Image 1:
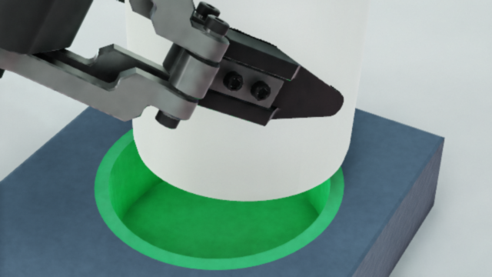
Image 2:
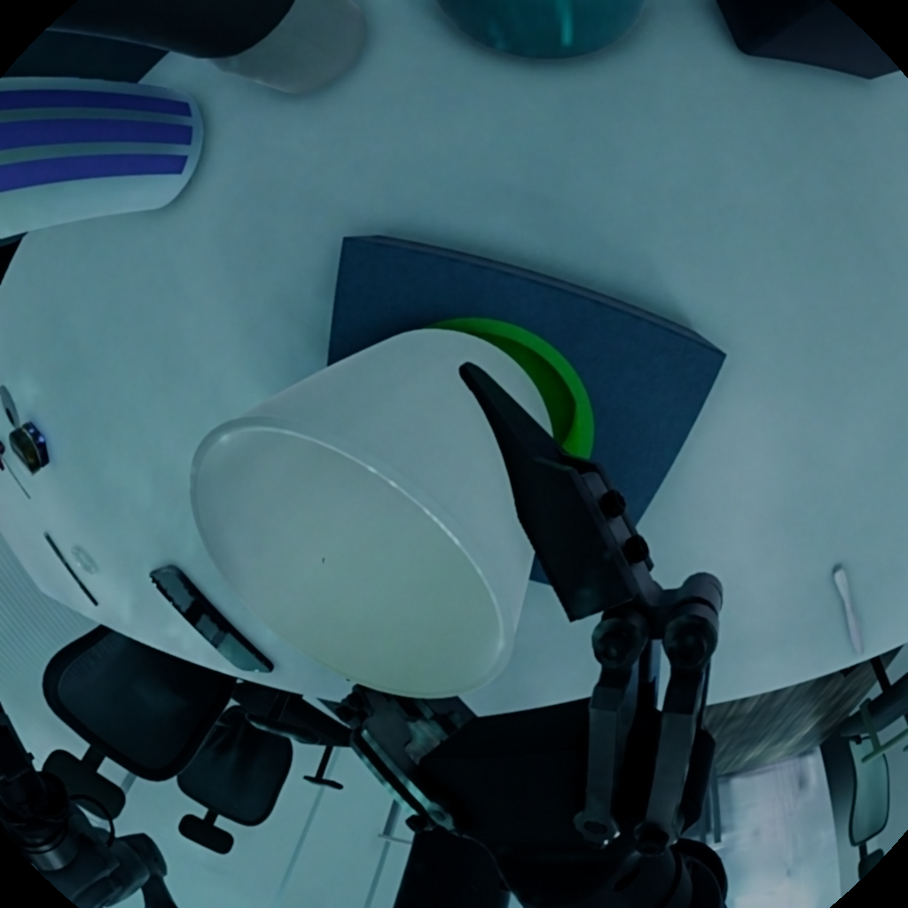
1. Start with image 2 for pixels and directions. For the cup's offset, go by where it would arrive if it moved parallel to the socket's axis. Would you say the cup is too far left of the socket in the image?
Yes

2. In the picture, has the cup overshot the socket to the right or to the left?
It has overshot to the left.

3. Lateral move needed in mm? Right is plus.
10.1 mm

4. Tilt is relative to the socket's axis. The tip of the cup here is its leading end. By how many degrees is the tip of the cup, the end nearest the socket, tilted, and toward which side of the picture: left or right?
7° to the right

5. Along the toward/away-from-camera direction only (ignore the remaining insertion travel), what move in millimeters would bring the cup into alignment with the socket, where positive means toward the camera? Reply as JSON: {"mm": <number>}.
{"mm": -2.4}

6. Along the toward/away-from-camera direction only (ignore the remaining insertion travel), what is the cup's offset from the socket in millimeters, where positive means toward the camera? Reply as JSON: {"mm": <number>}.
{"mm": 2.4}
